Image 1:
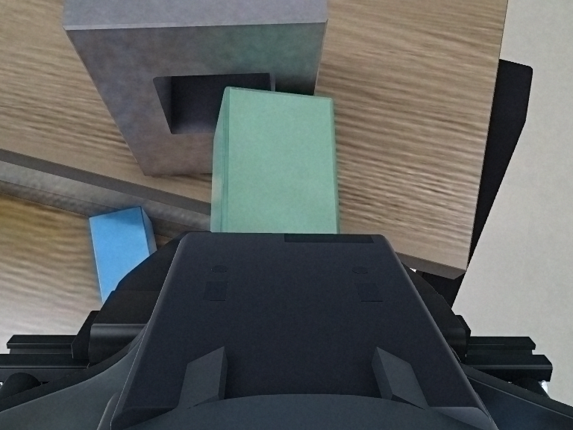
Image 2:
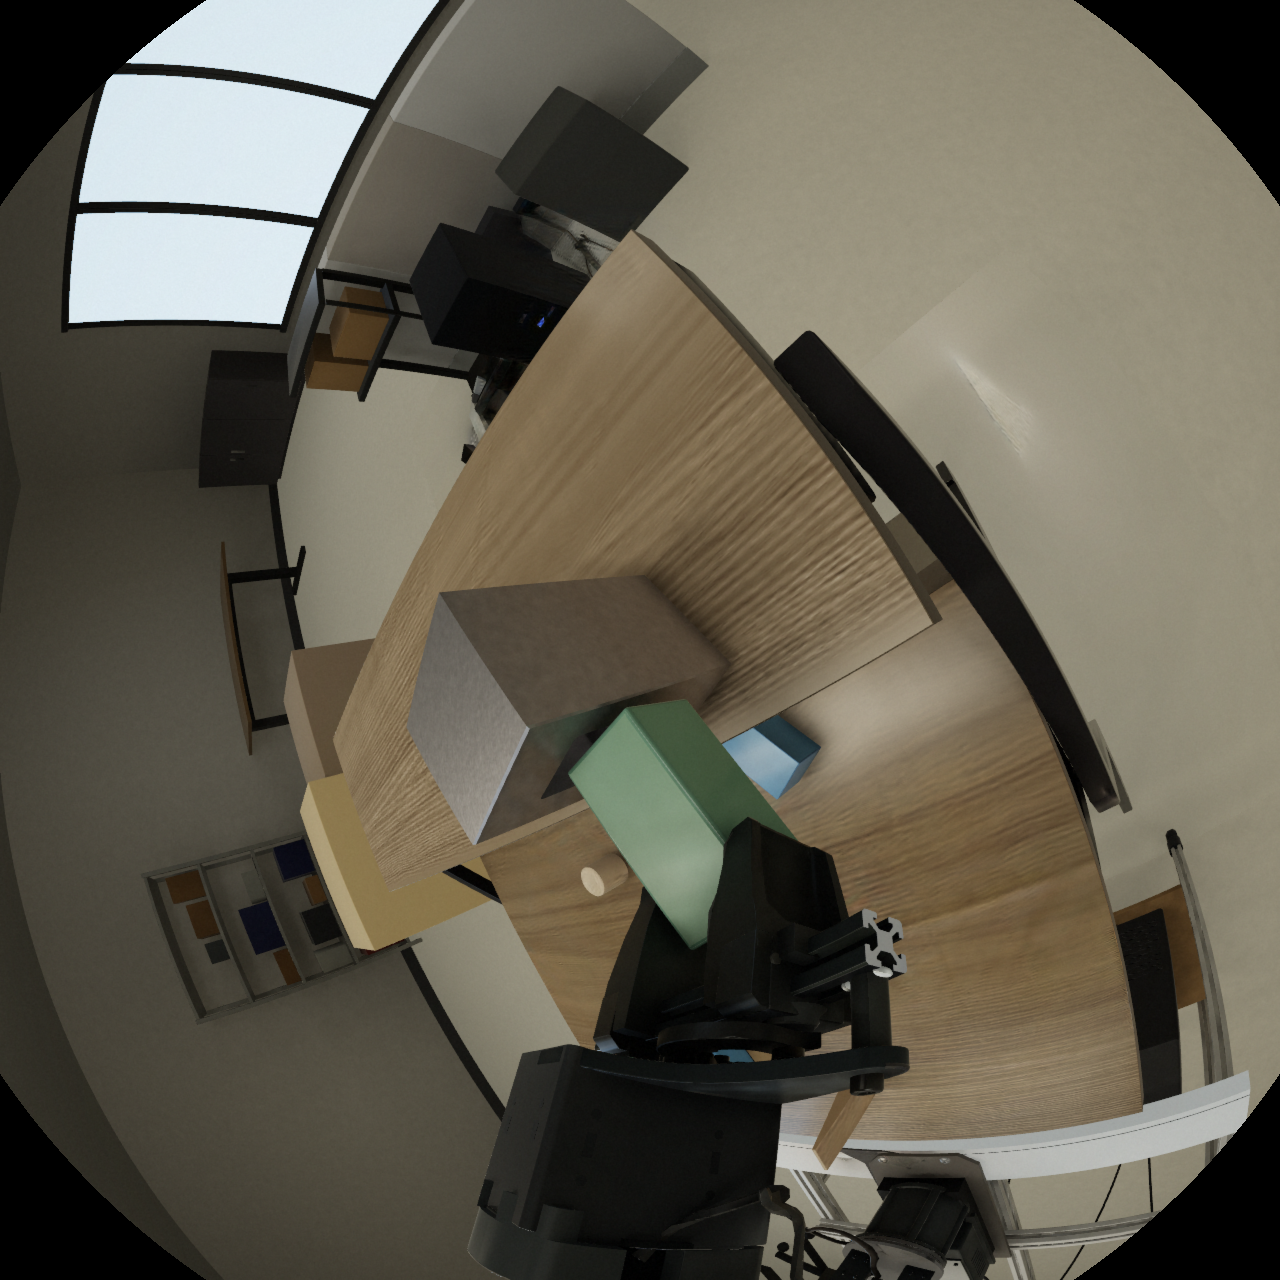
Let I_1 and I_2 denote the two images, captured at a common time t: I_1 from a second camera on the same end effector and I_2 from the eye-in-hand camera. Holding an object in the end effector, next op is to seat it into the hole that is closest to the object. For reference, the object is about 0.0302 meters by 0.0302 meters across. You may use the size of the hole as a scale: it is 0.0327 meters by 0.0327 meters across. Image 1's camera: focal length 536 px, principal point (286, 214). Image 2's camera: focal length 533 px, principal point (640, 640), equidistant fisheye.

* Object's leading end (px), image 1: (270, 118)
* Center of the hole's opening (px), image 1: (218, 106)
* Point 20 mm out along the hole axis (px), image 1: (220, 169)
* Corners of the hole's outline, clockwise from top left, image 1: (151, 76), (275, 72), (273, 130), (171, 134)
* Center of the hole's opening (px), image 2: (597, 755)
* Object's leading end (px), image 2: (626, 734)
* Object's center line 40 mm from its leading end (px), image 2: (708, 846)
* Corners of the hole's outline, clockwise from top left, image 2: (576, 736), (655, 709), (613, 769), (539, 800)
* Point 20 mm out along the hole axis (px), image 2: (636, 805)
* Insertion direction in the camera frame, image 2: [-0.61, -0.67, 0.43]
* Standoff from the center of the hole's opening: 4.0 mm
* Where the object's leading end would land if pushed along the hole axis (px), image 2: (618, 724)
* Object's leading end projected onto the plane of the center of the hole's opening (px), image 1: (269, 106)
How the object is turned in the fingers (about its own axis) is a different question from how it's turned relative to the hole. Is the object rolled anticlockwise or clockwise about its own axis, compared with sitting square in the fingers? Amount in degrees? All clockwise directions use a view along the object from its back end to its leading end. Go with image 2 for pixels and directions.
Clockwise, 10 deg
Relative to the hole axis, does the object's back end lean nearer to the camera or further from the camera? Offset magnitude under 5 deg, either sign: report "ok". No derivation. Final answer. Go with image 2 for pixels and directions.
ok
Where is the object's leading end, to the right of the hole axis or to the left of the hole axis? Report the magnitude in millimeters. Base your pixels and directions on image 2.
Right, 10.9 mm
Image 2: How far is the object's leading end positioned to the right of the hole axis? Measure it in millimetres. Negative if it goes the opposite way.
10.9
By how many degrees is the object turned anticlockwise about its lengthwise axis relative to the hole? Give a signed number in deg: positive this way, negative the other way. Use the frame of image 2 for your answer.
-11
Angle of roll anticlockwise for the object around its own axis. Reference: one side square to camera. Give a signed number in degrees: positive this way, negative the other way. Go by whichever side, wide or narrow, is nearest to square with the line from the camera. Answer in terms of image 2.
35
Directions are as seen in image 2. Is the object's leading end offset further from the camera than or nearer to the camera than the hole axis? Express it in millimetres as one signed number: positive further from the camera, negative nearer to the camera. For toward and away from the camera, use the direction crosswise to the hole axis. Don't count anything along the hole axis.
-10.0
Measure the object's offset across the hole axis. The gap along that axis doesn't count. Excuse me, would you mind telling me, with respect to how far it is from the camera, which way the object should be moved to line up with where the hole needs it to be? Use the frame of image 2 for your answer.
Farther from the camera
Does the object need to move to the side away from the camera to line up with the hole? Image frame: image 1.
No
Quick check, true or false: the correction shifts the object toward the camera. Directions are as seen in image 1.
True
